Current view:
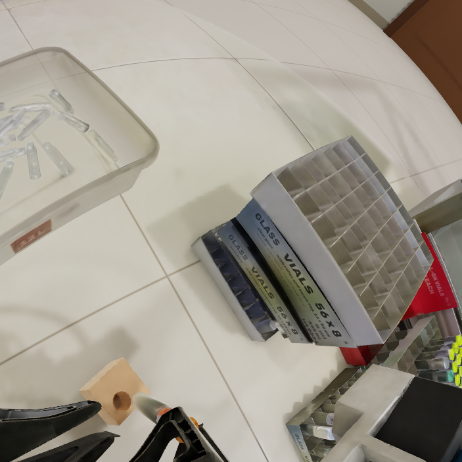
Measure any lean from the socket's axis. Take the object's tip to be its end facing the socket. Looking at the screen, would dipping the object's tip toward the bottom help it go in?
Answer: Yes
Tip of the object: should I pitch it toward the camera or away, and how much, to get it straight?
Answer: Toward, 10°
